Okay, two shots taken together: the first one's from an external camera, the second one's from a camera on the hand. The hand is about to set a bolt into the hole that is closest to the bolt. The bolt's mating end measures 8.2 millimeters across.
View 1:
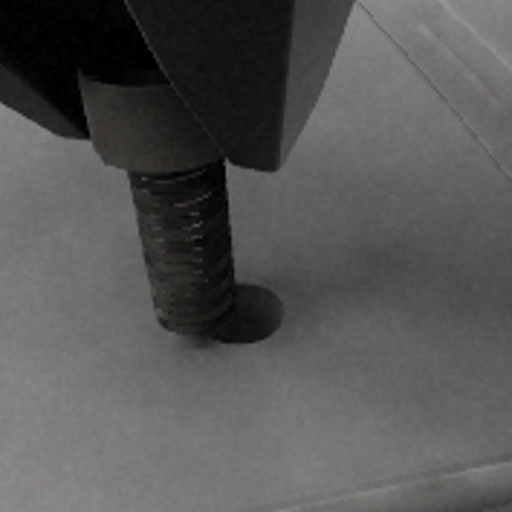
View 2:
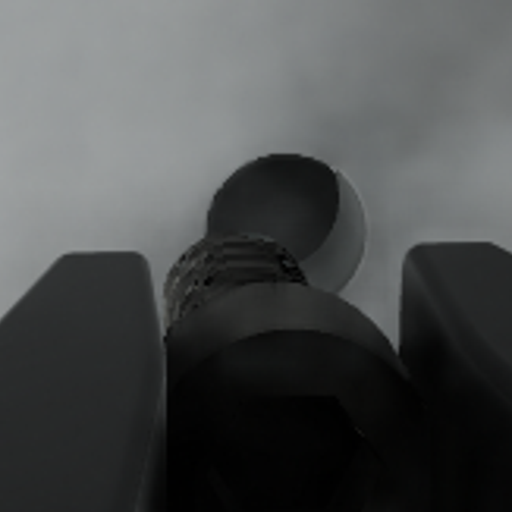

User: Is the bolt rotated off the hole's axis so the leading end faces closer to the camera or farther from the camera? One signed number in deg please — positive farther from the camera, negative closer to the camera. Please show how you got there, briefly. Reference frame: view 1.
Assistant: If it were straight, the bolt would be seen about 47° from end-on
It's seen about 46° from end-on
Its back end leans 47 - 46 = 1° closer to the camera, so its leading end points farther from the camera
Final answer: 1
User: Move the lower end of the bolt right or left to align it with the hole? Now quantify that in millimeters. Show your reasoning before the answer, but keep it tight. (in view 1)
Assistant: Leading end at (195, 305), hole at (240, 312)
Gap along the axis ≈ 2.6 mm
Pushed straight in, it lands at (197, 324)
Its miss has a component of 43.4 px left
Scale that way ≈ 9.89 px/mm
Offset = 43.4 / 9.89 = 4.4 mm
Final answer: Right, 4.4 mm
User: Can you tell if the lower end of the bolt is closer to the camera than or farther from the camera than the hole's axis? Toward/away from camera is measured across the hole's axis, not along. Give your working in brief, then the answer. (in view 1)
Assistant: View 1: leading end at (195, 305), hole at (240, 312)
View 2: leading end at (234, 300), hole at (286, 232)
Let g be the gap along the axis, d the offset away from view 1's camera, and s the offset to the right in view 1
s ≈ -4.4 mm
In view 1 it looks 0.9 mm out along the axis: 0.73 g + 0.69 d + 0.02 s = 0.9
In view 2 it looks 1.8 mm out along the axis: 0.24 g - 0.97 d = 1.8
Solving: g = 2.5 mm, d = -1.2 mm
Final answer: Closer
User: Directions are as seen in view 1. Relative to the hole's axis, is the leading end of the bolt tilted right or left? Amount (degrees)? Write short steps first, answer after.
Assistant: Leading end at (195, 305)
20 mm back along its center line: (171, 134)
If it were straight, that would be at (175, 132)
The difference has a component of 4.0 px left
At about 12.37 px/mm, that's 4.0 / 12.37 = 0.3 mm
Its back end leans asin(0.3 / 20) = 1° that way, so its leading end points right
Final answer: Right, 1°
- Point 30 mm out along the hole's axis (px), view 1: (223, 42)
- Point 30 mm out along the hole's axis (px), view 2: (369, 378)
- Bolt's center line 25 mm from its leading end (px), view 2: (285, 447)
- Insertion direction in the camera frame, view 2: [0.00, -0.01, 1.00]
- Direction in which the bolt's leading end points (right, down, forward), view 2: [0.00, -0.03, 1.00]
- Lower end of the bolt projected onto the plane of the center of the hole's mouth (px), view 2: (229, 289)
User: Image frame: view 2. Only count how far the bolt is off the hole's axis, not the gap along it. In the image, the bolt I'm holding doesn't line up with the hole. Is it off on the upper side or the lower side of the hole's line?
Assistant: lower
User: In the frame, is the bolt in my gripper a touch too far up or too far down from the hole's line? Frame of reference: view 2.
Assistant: down
